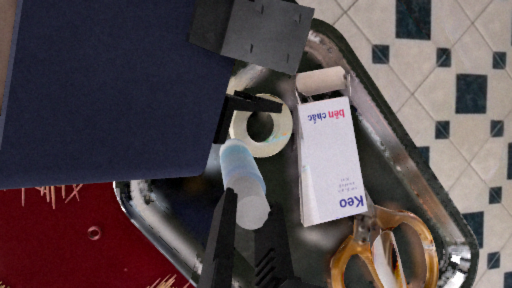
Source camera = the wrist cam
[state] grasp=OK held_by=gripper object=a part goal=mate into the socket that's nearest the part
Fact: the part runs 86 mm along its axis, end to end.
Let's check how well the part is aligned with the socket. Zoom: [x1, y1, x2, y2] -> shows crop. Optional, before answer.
[150, 60, 340, 250]
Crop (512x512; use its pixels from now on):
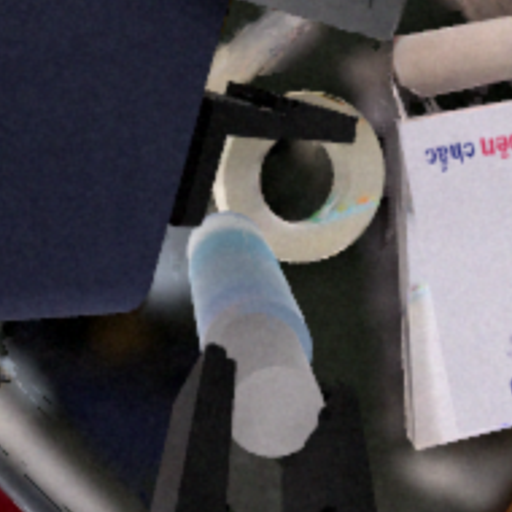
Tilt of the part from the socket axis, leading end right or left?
right
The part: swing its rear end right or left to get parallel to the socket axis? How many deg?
right, 5°
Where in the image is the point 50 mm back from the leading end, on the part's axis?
(249, 325)
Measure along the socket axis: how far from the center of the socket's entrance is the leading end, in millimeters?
Unclear at this size: roughly 6 to 30 mm. A closer look would help.
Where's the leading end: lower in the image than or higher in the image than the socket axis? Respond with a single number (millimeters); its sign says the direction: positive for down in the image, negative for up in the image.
19.3
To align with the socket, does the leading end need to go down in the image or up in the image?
up
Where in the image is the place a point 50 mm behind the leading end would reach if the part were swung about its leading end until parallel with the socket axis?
(271, 269)
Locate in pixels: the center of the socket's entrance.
(305, 176)
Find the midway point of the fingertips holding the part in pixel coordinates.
(265, 396)
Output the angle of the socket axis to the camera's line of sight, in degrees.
16°
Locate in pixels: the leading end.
(226, 249)
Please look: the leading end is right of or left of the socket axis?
left
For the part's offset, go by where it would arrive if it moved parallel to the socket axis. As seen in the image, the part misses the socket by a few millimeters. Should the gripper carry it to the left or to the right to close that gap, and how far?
To the right, 24.4 mm
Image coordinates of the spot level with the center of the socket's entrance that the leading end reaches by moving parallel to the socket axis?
(220, 246)
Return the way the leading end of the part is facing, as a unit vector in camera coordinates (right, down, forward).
[-0.16, -0.28, 0.94]
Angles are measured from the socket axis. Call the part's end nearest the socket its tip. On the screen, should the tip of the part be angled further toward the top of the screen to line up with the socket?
No
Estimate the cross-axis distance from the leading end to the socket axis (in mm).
31.1 mm
